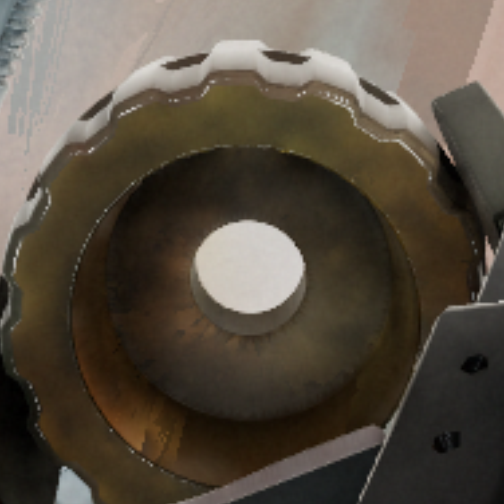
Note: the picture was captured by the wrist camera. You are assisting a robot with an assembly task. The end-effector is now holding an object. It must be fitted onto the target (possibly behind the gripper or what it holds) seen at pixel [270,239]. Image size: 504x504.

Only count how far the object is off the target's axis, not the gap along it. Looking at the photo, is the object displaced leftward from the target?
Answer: Yes
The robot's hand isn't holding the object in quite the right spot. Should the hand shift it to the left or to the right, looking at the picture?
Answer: It should shift it to the right.
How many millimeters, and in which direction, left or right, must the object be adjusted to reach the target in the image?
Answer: 2.5 mm, right
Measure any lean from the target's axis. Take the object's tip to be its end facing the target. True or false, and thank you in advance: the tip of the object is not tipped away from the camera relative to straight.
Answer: False
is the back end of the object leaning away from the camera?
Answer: no
